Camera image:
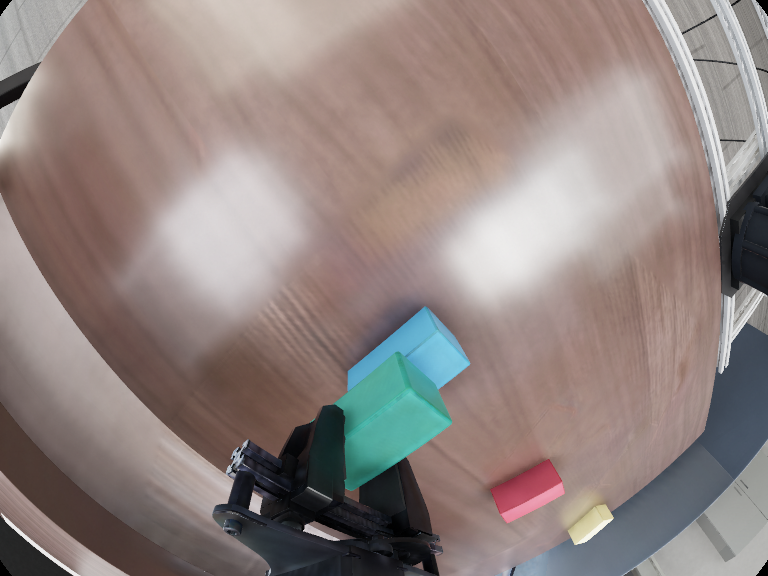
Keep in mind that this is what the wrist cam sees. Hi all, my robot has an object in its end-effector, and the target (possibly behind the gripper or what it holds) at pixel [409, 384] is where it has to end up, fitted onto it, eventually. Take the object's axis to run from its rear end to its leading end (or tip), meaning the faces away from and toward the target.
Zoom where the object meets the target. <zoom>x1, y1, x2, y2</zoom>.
<zoom>210, 216, 570, 576</zoom>
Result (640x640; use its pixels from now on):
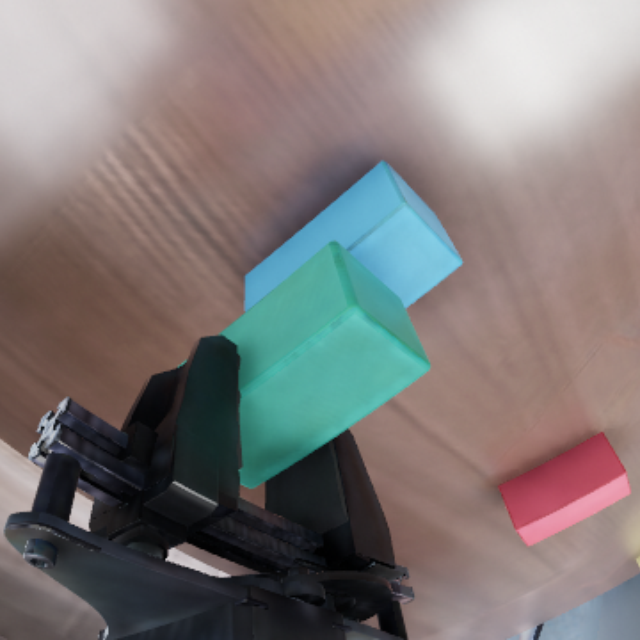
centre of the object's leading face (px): (285, 337)
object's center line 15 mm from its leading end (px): (290, 374)
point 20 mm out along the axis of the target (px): (365, 346)
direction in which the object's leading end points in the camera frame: [-0.13, -0.33, 0.94]
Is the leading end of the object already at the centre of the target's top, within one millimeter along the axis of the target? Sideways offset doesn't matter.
no
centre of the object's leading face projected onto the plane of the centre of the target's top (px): (283, 317)
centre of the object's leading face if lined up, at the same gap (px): (358, 319)
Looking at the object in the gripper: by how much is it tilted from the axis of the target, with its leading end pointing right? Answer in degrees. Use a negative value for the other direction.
-2.4
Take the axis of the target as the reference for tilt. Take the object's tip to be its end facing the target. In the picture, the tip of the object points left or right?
left
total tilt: 2.5°
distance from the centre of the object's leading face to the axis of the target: 20 mm
